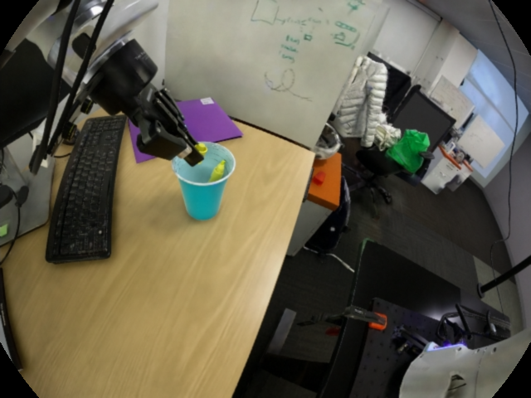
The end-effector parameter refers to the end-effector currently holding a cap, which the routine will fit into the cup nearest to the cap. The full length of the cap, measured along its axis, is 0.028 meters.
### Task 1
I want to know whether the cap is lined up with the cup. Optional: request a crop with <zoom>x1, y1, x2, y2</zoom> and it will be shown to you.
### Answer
<zoom>150, 90, 300, 240</zoom>
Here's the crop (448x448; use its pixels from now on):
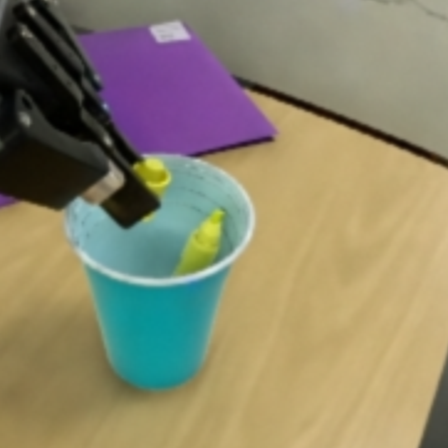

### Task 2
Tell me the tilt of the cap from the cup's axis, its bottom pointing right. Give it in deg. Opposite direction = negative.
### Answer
-13

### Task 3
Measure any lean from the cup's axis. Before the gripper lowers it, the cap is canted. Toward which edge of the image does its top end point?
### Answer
Right

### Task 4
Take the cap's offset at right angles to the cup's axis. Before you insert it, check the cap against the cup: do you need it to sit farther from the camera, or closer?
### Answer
Farther

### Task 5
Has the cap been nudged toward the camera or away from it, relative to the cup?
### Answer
Toward it

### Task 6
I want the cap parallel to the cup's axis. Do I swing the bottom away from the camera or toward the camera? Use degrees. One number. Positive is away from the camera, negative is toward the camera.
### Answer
5

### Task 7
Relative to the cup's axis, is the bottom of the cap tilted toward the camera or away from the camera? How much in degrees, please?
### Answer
toward, 5 degrees

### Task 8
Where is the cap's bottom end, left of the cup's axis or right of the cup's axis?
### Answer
left
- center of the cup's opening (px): [159, 209]
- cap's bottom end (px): [140, 211]
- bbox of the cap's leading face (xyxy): [125, 201, 154, 220]
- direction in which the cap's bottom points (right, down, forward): [-0.42, 0.66, 0.62]
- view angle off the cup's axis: 48 degrees
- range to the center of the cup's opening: 31.5 cm
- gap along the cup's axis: 7 mm
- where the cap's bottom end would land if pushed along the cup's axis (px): [140, 222]
